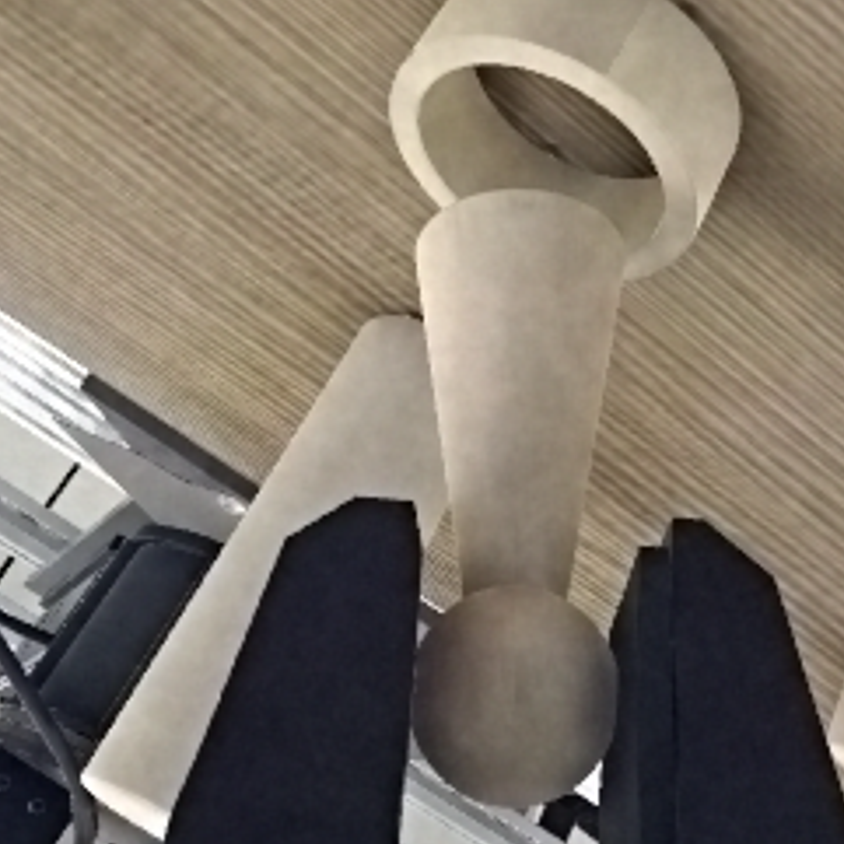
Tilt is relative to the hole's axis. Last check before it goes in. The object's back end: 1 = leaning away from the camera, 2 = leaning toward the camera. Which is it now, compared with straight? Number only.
2

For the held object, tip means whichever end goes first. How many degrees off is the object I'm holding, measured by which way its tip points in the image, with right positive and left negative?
-21.9°

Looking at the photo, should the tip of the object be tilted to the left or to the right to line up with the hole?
To the right.

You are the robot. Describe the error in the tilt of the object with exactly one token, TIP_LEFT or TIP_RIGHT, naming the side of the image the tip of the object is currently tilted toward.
TIP_LEFT

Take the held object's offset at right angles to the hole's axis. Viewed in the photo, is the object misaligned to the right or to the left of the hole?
Right

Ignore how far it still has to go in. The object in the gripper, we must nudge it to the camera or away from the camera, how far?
Away from the camera, 1.6 mm.

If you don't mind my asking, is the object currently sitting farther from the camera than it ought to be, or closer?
closer

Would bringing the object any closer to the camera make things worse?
Yes
